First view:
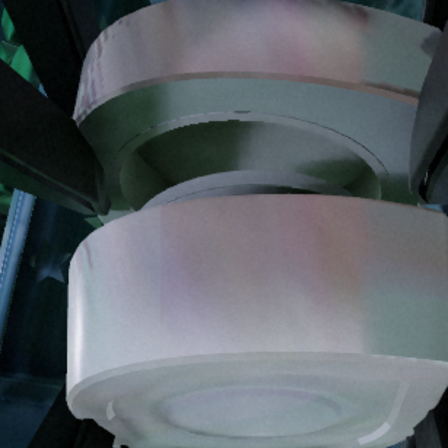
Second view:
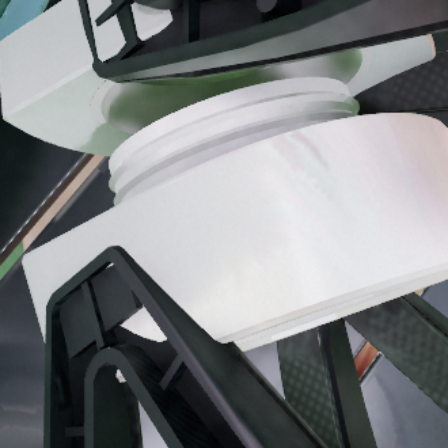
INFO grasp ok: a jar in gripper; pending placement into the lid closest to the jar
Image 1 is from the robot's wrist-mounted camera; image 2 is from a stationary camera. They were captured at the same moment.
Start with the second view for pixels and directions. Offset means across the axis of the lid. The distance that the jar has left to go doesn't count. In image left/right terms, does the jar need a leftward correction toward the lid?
No
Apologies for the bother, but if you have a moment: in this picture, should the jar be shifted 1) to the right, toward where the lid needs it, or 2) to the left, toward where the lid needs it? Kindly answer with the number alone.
1
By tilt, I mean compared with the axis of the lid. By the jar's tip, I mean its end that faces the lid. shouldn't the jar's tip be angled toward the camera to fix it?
no
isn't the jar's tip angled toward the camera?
yes
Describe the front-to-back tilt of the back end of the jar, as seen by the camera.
Leaning away from the camera
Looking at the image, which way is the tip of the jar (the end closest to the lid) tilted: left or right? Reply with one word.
left
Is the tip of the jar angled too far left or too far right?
Too far left
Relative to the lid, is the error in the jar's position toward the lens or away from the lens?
Away from the lens
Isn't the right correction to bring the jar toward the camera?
Yes
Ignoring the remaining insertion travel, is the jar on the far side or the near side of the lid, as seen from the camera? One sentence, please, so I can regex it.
It is on the far side.
